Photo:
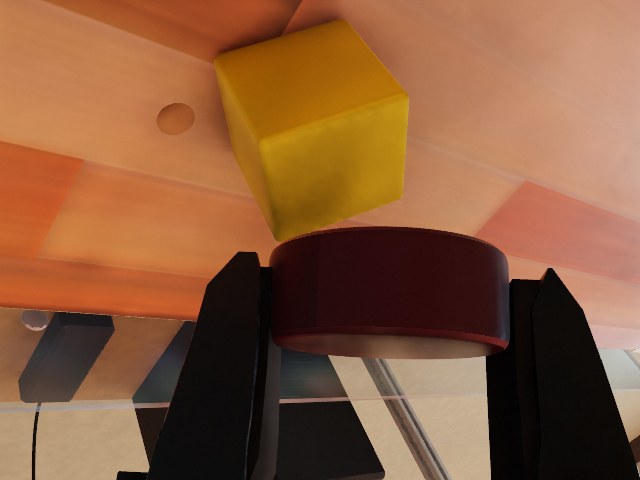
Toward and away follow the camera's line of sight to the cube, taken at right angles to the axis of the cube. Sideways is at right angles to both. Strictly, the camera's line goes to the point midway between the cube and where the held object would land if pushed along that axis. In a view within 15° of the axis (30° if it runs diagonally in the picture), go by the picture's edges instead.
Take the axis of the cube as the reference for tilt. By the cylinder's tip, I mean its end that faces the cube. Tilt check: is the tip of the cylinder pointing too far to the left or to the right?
right
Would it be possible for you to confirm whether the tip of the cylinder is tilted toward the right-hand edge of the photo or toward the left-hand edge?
It is tilted toward the right-hand edge.
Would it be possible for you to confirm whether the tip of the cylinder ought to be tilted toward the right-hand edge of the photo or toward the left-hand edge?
It ought to be tilted toward the left-hand edge.
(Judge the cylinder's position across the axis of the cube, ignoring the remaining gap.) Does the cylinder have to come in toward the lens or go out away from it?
in
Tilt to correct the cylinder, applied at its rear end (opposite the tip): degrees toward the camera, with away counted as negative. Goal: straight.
16°
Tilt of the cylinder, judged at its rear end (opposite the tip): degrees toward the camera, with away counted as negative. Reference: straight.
-16°
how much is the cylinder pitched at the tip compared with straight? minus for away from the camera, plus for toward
+16°
